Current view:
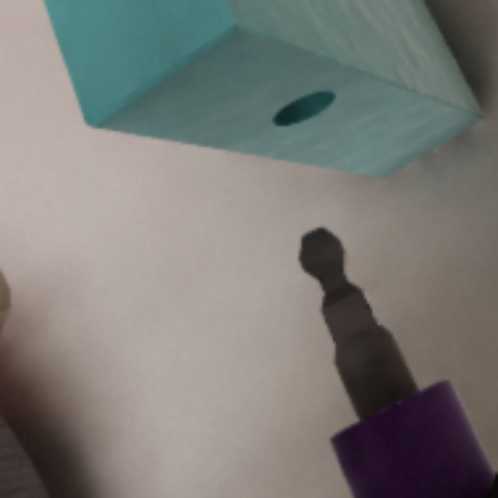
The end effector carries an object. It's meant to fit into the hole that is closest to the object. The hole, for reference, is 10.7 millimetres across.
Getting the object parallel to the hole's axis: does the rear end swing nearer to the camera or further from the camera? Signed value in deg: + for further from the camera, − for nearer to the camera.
-3
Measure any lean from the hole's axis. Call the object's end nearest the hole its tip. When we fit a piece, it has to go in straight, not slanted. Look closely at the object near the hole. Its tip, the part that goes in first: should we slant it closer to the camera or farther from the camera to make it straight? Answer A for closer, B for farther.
B
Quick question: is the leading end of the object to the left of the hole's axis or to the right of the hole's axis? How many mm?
Left, 6.2 mm
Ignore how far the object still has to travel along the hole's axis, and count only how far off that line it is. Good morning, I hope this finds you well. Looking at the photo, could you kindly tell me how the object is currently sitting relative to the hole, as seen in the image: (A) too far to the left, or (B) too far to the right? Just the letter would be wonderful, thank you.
A
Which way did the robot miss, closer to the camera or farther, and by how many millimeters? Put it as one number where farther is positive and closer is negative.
-8.4 mm
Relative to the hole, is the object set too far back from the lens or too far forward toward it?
Too far forward toward the lens, 8.4 mm.
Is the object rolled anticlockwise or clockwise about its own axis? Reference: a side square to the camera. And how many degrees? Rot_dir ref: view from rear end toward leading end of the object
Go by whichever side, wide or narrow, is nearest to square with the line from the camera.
Anticlockwise, 3°
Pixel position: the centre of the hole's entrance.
[304, 108]
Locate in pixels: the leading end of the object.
[312, 231]
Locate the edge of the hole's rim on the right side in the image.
[335, 94]
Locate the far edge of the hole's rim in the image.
[308, 118]
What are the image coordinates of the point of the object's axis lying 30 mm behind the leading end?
[406, 444]
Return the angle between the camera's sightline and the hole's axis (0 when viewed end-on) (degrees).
71°
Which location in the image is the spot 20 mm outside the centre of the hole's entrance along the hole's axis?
[356, 224]
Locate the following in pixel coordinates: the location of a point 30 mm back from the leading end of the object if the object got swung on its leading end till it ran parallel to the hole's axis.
[404, 445]
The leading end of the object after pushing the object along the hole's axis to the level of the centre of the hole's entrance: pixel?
[260, 108]
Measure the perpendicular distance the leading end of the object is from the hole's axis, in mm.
10.4 mm
